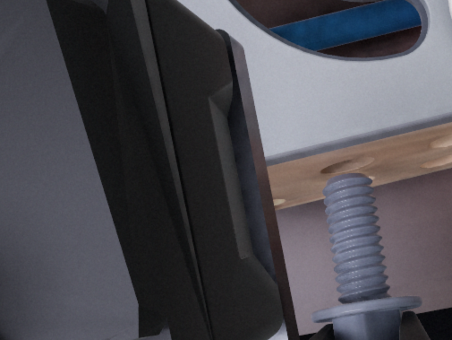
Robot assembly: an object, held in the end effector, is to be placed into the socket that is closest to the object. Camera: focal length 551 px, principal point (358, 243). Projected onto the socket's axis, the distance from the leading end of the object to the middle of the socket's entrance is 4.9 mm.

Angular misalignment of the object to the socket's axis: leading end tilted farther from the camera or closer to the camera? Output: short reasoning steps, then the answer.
If it were straight, the object would be seen about 80° from end-on
It's seen about 73° from end-on
Its back end leans 80 - 73 = 7° closer to the camera, so its leading end points farther from the camera
Final answer: farther
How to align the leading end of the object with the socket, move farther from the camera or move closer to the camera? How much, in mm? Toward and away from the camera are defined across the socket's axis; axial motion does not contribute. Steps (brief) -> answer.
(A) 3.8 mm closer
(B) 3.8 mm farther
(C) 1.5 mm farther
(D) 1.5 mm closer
Leading end at (347, 179), socket at (347, 165)
Gap along the axis ≈ 4.9 mm
Pushed straight in, it lands at (344, 164)
Its miss has a component of 2.5 px closer to the camera
Scale that way ≈ 0.65 px/mm
Offset = 2.5 / 0.65 = 3.8 mm
Final answer: B
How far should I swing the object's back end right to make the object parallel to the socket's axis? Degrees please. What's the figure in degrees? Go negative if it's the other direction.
5
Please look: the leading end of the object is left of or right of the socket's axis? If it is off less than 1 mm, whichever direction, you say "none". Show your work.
Leading end at (347, 179), socket at (347, 165)
Gap along the axis ≈ 4.9 mm
Pushed straight in, it lands at (344, 164)
Its miss has a component of 2.4 px left
Scale that way ≈ 3.22 px/mm
Offset = 2.4 / 3.22 = 0.7 mm
Final answer: none
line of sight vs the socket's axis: 79 deg
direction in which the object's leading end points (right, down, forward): [-0.15, -0.97, 0.17]
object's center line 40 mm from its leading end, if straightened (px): (378, 307)
